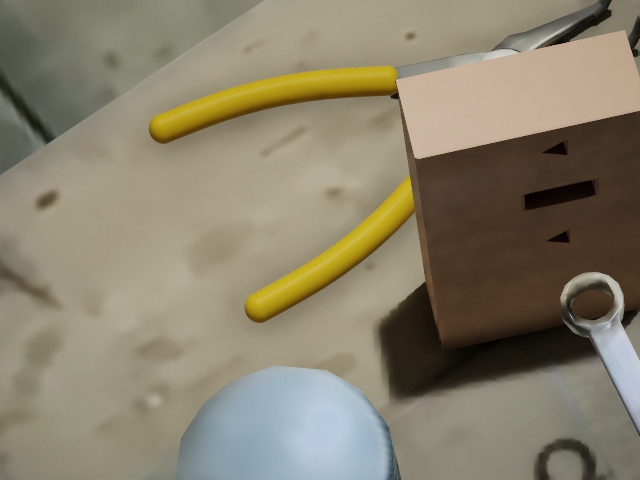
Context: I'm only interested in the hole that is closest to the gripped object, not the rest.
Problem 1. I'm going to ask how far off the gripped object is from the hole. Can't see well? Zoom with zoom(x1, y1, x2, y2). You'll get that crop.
zoom(280, 120, 640, 480)
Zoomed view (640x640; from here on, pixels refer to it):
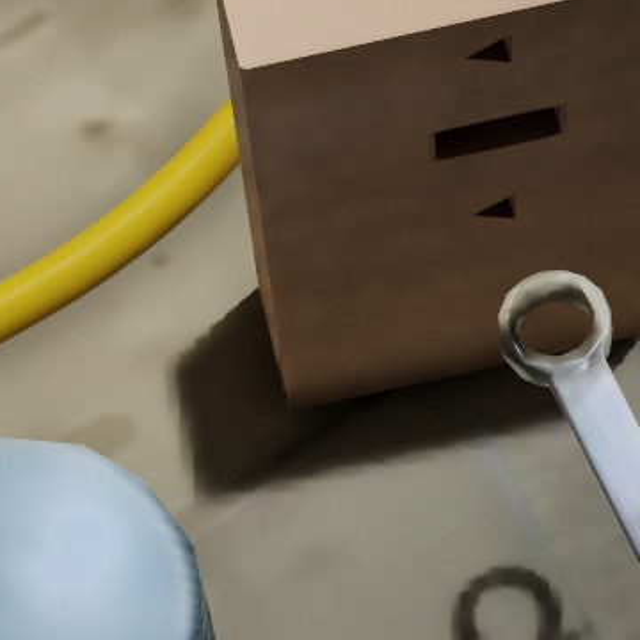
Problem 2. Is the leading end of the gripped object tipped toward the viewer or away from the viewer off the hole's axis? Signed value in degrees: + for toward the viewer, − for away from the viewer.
0
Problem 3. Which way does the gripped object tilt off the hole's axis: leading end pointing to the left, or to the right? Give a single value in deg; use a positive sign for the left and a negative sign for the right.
+10
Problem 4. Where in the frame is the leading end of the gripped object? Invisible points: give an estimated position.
(532, 283)
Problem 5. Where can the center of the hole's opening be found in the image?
(498, 133)
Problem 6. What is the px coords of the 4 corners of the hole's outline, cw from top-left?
(434, 132), (560, 105), (561, 134), (435, 161)
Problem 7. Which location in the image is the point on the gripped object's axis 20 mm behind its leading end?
(589, 393)
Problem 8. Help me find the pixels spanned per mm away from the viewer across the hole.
3.2
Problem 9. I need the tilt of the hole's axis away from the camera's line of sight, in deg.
61
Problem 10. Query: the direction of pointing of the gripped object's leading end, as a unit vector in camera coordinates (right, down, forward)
[-0.35, -0.79, 0.51]
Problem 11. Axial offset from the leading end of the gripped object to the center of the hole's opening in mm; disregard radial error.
26.1 mm
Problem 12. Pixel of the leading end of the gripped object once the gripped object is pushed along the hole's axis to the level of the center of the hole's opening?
(491, 135)
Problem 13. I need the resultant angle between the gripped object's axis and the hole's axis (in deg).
10
